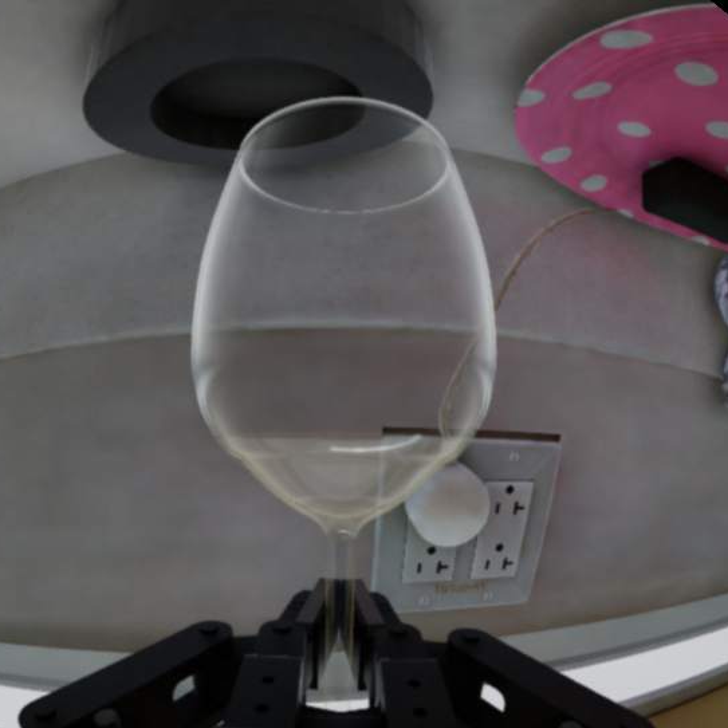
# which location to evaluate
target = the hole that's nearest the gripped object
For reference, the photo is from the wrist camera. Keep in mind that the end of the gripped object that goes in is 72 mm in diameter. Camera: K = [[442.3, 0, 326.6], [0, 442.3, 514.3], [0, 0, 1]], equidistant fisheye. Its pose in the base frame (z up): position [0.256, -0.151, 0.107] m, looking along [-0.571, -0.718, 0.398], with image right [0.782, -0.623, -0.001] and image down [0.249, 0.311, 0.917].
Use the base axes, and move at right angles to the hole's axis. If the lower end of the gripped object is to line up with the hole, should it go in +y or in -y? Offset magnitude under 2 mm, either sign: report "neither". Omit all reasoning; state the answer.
+y

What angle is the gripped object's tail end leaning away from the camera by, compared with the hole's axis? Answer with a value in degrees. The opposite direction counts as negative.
-15

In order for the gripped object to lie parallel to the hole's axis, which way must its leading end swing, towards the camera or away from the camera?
Towards

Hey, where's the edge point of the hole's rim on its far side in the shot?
(264, 149)

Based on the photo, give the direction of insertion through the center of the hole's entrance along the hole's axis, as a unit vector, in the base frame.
[0.00, 0.00, -1.00]

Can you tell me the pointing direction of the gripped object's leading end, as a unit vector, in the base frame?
[-0.15, -0.20, -0.97]

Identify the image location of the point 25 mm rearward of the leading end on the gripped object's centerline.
(344, 228)

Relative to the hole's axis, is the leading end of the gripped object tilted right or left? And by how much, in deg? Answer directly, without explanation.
1° right

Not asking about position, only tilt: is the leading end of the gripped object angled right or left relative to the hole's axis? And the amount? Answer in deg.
1° right

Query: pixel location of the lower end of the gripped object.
(344, 164)

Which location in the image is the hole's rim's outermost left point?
(154, 124)

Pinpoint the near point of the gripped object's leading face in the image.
(357, 96)

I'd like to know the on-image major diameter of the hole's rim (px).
216

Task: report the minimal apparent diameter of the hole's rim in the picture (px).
92

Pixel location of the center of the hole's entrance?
(257, 112)

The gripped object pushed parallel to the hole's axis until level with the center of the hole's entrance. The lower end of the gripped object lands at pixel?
(344, 98)

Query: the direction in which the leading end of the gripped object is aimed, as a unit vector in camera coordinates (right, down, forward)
[0.01, -0.99, -0.15]

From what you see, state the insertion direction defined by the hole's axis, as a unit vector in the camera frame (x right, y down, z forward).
[0.00, -0.92, -0.40]

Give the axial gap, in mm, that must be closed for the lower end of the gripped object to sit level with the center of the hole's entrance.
26.4 mm

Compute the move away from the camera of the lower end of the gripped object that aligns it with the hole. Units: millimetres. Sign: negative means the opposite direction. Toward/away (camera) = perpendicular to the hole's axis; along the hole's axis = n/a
+10.5

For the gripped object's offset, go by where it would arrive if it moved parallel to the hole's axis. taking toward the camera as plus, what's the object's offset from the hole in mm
+10.5 mm

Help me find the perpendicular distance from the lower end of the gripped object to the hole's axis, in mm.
30.4
